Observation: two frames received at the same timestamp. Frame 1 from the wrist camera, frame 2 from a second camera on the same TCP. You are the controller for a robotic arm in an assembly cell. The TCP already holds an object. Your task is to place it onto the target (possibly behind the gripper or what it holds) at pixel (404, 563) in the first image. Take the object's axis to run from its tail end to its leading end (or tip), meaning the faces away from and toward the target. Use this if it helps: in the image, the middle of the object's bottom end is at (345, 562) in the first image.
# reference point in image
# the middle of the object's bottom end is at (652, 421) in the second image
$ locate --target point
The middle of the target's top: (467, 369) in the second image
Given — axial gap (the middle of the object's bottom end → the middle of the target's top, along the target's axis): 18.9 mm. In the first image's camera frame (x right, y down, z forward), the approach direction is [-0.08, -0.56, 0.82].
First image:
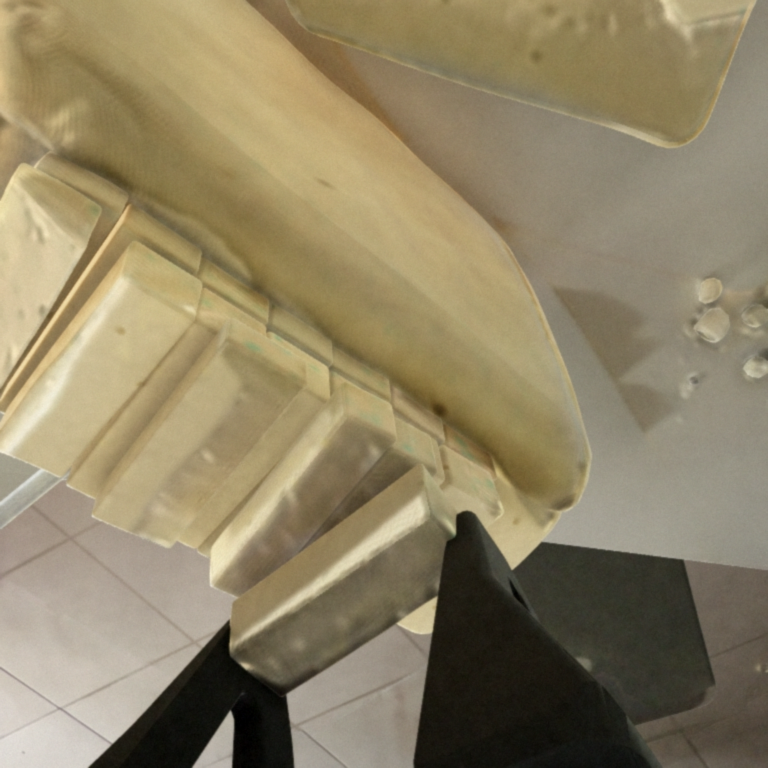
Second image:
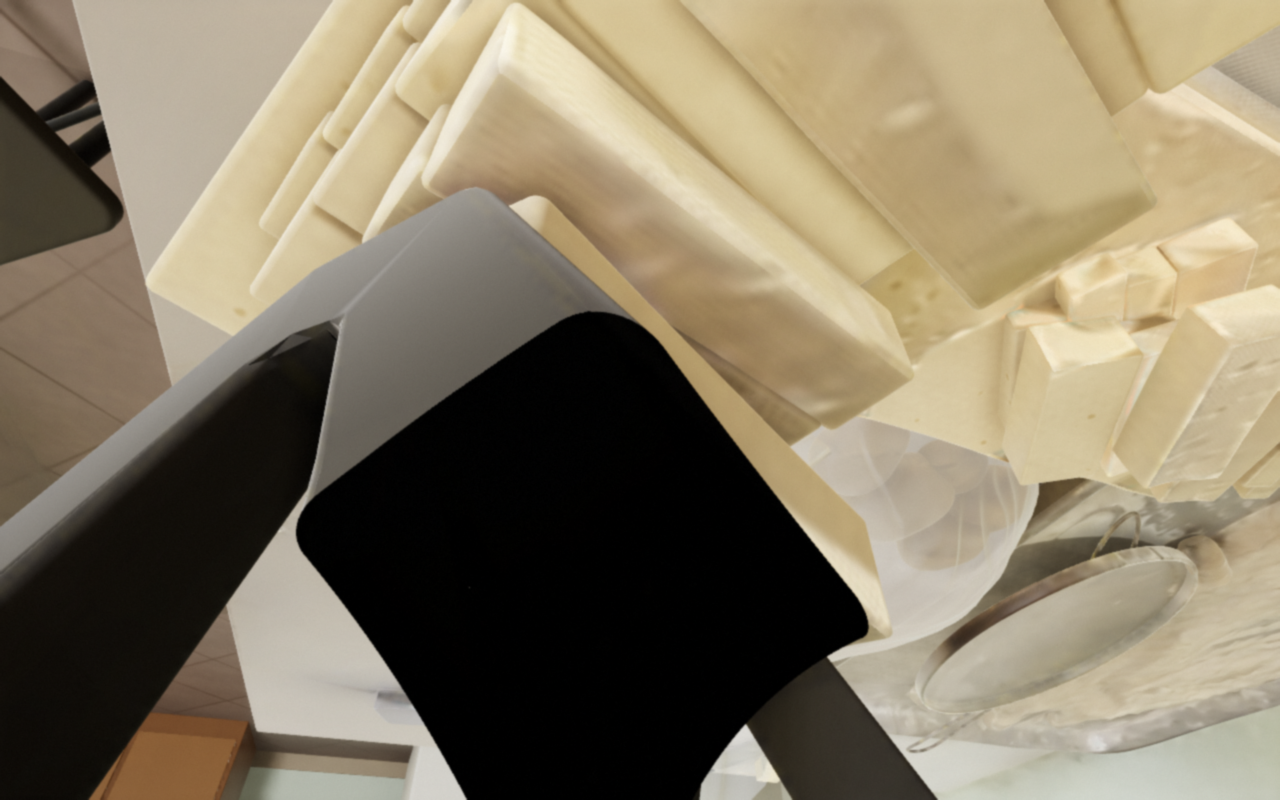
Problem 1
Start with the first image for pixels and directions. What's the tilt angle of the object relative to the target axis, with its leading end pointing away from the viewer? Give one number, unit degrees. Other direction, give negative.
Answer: -1
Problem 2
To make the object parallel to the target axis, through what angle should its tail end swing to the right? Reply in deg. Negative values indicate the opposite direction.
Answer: 1
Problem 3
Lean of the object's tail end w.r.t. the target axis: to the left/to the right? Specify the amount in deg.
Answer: Left, 1°
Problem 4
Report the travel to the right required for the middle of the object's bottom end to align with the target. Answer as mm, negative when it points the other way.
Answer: 12.0
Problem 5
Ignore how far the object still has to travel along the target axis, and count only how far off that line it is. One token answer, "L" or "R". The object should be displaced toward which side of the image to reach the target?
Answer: R
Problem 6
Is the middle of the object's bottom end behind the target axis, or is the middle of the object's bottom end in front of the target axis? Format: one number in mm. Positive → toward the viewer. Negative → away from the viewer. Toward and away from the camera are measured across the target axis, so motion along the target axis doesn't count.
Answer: 22.2
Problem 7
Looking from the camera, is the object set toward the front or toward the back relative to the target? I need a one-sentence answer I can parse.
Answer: It is set toward the front.
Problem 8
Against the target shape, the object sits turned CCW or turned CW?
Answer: CW
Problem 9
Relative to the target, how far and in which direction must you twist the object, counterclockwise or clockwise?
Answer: Twist it 7° counterclockwise.
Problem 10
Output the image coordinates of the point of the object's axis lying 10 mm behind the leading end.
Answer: (347, 604)
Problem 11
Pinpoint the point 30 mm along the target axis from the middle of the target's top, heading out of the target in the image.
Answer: (421, 679)
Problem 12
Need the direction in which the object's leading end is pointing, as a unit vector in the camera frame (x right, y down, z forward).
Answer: [-0.07, -0.58, 0.81]
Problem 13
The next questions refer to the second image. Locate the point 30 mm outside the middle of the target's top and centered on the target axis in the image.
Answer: (411, 597)
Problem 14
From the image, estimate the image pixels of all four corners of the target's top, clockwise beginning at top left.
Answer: (305, 205), (650, 428), (574, 477), (242, 296)
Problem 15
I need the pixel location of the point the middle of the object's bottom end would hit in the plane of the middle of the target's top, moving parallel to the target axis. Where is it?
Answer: (649, 291)
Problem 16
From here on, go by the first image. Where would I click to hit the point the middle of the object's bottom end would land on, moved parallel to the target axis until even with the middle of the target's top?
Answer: (340, 494)
